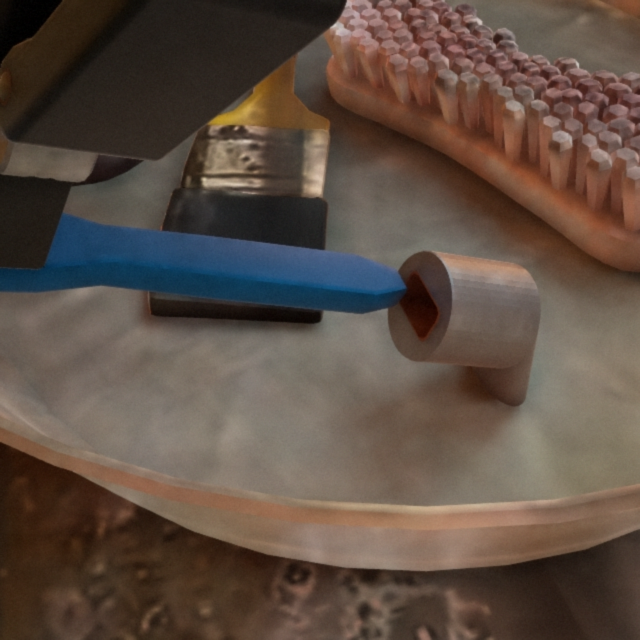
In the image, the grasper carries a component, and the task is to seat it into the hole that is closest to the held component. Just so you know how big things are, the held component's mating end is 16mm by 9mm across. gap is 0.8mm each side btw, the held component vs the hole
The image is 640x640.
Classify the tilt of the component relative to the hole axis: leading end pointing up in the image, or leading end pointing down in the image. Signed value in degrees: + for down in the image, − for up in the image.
-1

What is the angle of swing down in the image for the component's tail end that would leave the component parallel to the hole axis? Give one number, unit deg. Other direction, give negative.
-1

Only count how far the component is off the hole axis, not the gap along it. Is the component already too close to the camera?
No

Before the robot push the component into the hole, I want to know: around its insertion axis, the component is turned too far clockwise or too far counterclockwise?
Too far clockwise

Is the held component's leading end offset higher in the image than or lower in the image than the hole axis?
Higher

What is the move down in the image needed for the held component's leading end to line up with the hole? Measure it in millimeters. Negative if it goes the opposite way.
4.0

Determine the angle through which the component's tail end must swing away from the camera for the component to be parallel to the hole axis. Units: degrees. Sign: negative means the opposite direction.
7

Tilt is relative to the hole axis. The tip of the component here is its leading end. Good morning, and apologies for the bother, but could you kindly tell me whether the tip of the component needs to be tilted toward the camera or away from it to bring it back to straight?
Toward

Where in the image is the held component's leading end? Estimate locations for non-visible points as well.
(395, 288)

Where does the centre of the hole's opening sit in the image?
(418, 305)

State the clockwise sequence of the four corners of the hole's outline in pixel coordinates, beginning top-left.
(415, 269), (440, 313), (421, 342), (397, 298)

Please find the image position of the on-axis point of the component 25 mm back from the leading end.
(323, 280)

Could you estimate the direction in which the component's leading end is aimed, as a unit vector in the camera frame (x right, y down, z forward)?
[0.79, 0.07, 0.60]

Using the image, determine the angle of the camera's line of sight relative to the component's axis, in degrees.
49

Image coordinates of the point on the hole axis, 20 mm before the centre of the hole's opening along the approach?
(356, 298)

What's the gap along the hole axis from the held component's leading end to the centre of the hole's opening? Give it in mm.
2.1 mm

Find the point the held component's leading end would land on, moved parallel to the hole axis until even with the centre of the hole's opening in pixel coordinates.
(401, 289)

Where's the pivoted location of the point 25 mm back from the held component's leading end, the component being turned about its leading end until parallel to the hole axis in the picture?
(317, 278)

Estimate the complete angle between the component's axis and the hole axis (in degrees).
7
